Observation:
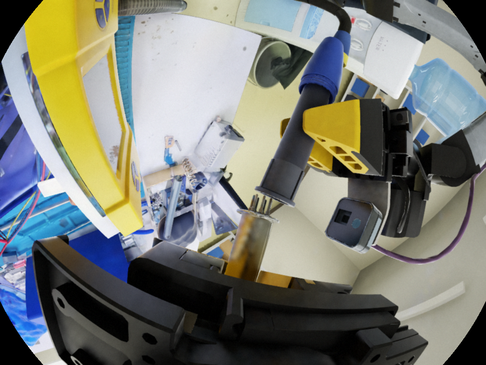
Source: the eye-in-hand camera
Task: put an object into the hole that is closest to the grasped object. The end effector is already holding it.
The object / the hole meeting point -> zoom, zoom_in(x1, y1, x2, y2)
zoom_in(200, 150, 320, 270)
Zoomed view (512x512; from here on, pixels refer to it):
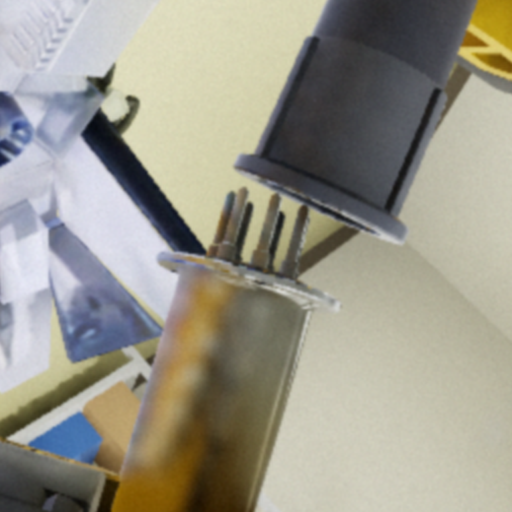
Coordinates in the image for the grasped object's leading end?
(271, 201)
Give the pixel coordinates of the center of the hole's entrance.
(317, 207)
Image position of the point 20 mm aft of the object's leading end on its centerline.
(236, 327)
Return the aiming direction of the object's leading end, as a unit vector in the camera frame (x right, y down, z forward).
[0.28, -0.93, 0.25]
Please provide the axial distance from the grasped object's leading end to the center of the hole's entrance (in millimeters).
2.4
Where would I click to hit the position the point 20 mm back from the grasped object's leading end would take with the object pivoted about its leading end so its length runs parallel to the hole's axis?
(216, 318)
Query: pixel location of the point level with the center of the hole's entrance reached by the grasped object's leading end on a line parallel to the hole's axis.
(277, 187)
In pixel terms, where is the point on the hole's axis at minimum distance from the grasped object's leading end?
(311, 220)
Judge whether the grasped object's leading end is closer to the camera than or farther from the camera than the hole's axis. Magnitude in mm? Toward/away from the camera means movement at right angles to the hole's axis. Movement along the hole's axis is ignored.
Unclear from this view: somewhere between 23.0 mm closer and 0.0 mm. I'd look again from closer, or from another side.
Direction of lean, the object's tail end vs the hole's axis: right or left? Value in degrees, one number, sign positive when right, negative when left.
10
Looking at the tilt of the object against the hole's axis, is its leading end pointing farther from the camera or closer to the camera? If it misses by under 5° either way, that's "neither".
farther
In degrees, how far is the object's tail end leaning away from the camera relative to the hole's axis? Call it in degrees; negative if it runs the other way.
-10
